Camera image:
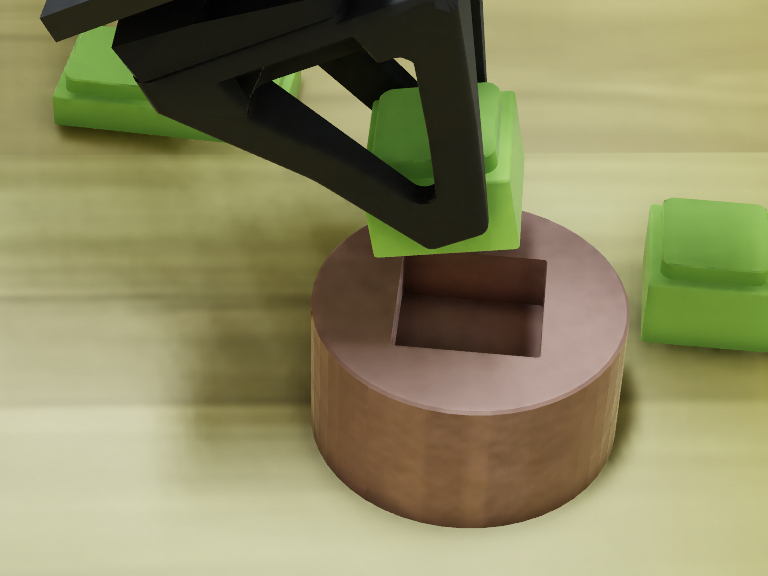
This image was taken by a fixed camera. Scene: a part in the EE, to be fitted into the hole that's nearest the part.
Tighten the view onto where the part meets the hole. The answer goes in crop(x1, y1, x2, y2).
crop(330, 140, 680, 490)
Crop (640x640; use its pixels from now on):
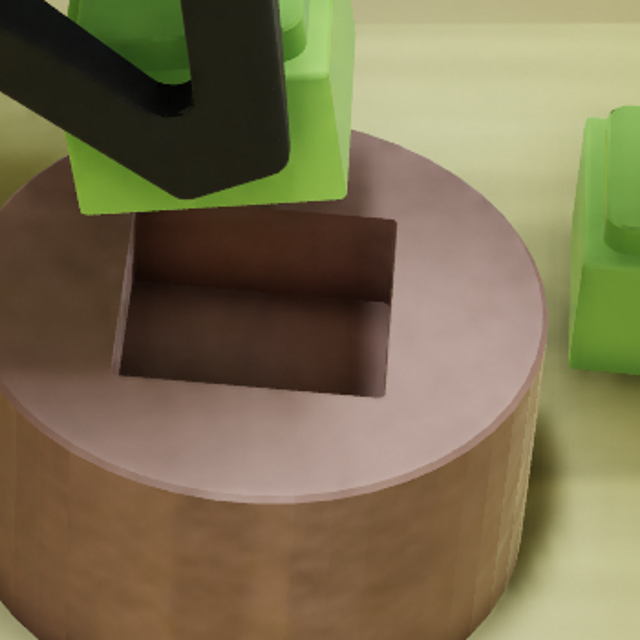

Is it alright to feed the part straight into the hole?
Not yet. Tilt the part's back end 10.1° right, pivoting on its bottom. Shift the part 5.7 mm right. Then guide it straight in.

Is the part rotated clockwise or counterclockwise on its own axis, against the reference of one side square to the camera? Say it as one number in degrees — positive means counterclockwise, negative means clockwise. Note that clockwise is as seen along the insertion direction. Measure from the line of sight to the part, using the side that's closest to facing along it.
-9.6
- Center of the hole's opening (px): [257, 295]
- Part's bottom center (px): [220, 122]
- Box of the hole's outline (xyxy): [109, 197, 397, 398]
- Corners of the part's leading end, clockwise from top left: [101, 48], [356, 31], [346, 200], [80, 217]
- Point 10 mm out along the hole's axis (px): [261, 235]
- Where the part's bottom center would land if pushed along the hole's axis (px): [211, 290]
